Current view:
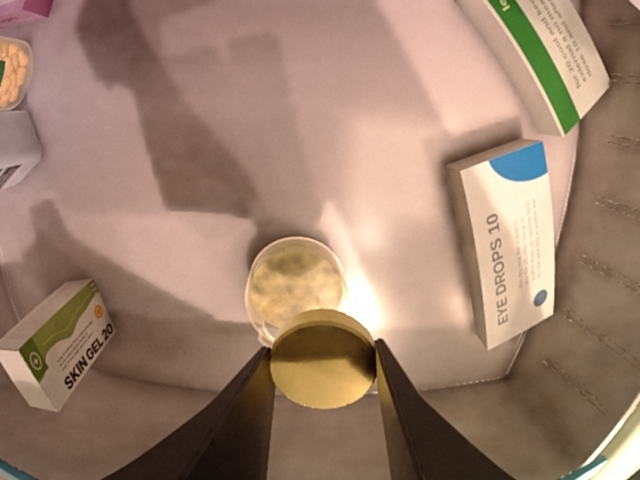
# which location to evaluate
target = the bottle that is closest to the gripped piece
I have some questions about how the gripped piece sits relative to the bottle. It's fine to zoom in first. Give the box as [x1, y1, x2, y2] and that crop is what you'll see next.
[250, 250, 450, 450]
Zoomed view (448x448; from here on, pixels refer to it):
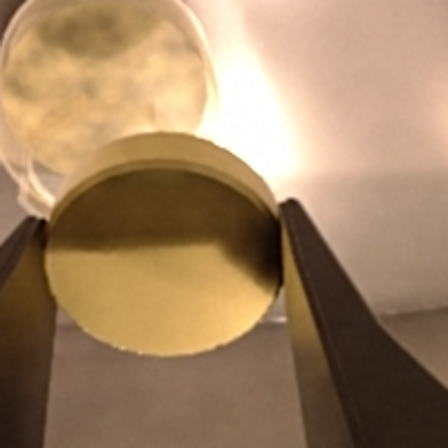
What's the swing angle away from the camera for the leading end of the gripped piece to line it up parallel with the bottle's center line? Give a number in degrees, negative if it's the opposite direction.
-8
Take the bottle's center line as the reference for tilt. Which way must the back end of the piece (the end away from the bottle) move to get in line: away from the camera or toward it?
Away from the camera
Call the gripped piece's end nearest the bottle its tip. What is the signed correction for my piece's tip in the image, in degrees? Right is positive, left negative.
-6°
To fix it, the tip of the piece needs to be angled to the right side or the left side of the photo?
It needs to be angled to the left side.
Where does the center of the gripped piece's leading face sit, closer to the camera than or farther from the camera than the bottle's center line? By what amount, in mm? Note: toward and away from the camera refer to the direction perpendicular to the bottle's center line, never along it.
farther, 1.8 mm
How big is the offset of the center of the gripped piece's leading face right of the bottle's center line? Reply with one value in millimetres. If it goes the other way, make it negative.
9.3
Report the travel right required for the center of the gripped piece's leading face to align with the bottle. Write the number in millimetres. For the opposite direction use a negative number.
-9.3
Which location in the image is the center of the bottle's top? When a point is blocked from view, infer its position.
[105, 185]
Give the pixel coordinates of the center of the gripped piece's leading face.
[165, 234]
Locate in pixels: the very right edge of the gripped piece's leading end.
[281, 230]
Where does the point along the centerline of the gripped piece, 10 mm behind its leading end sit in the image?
[163, 270]
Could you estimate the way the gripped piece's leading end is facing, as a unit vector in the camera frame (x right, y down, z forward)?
[0.05, -0.21, 0.98]
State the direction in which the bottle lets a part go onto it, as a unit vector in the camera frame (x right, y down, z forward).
[-0.07, -0.33, 0.94]
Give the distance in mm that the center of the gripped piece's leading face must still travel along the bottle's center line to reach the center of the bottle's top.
12.0 mm
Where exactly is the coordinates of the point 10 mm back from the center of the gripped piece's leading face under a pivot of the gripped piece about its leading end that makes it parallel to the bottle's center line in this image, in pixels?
[170, 276]
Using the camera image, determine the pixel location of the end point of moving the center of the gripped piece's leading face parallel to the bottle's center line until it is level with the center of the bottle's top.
[160, 190]
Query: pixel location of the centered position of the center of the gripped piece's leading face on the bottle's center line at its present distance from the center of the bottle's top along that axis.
[106, 229]
